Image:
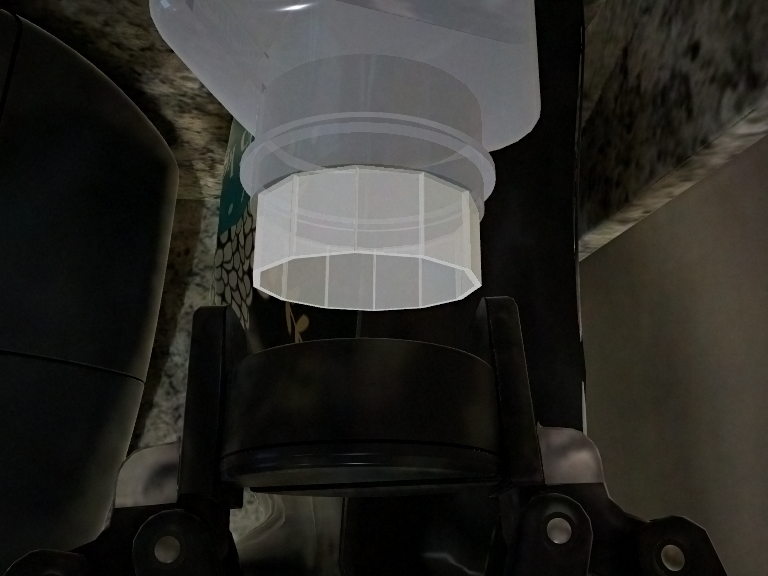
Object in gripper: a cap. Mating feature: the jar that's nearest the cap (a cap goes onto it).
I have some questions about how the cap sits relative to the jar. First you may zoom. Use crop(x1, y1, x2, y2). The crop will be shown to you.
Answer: crop(130, 136, 570, 576)
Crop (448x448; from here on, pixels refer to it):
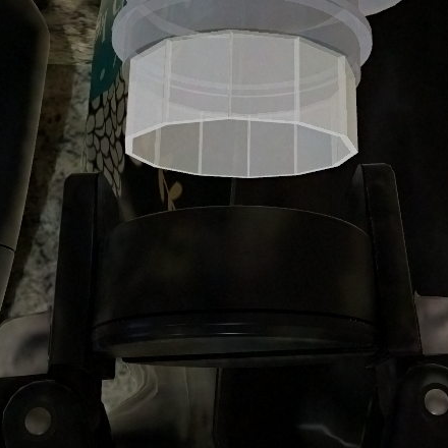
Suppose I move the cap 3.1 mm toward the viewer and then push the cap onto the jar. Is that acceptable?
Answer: No. Tilt the cap's rear end 10 degrees away from the viewer, pivoting on its leading end. Then make that move, and slide it straight on.
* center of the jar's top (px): [240, 153]
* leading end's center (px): [236, 248]
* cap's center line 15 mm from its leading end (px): [236, 325]
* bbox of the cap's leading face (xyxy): [100, 203, 370, 278]
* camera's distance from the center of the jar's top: 12.3 cm
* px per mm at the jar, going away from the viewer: 1.3
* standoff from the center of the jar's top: 18.9 mm
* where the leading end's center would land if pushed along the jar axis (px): [238, 156]
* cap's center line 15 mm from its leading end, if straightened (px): [235, 326]
